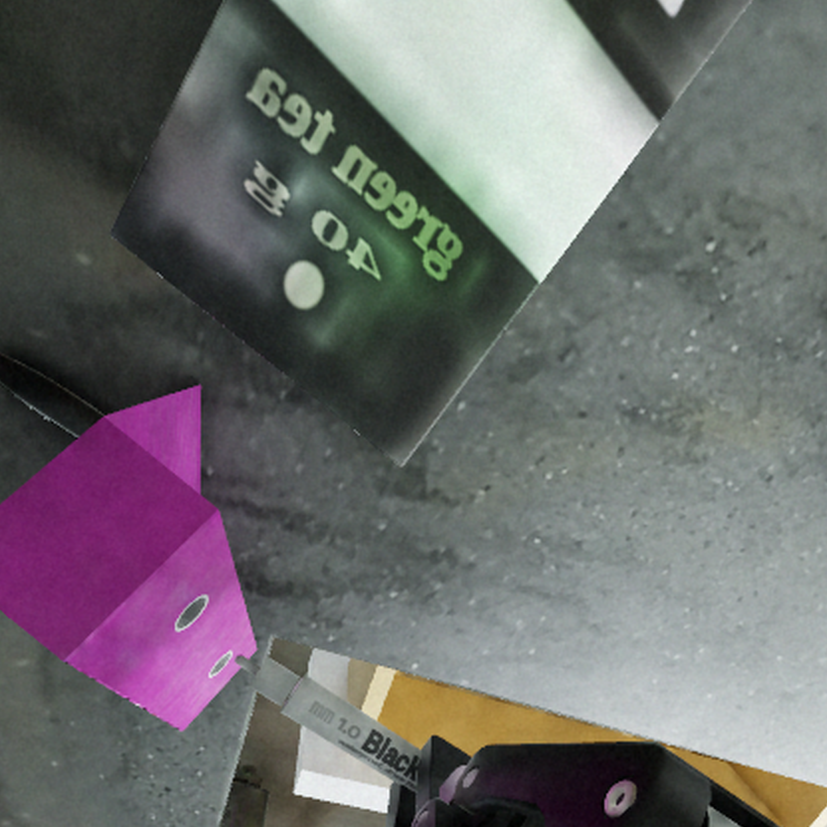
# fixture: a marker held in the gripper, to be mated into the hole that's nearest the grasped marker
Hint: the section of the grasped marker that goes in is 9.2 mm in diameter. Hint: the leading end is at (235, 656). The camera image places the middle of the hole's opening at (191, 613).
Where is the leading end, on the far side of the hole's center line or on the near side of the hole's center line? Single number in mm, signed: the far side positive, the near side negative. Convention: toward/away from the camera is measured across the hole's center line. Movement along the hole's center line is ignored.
-7.7

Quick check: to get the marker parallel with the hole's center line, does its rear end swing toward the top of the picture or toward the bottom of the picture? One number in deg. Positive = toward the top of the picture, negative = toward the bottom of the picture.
-7

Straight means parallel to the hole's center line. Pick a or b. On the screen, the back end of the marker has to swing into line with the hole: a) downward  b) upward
a

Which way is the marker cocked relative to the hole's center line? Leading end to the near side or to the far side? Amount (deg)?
9° to the near side

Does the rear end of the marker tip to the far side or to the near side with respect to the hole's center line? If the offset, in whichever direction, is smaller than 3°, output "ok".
Far side

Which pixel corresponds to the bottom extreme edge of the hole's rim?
(177, 628)

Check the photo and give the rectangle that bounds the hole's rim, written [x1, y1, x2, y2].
[177, 597, 206, 628]

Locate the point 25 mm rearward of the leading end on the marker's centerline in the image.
(315, 707)

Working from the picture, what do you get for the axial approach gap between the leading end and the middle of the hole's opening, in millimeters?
18.8

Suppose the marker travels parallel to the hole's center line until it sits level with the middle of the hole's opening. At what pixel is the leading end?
(179, 612)

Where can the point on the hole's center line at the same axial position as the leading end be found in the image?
(244, 655)
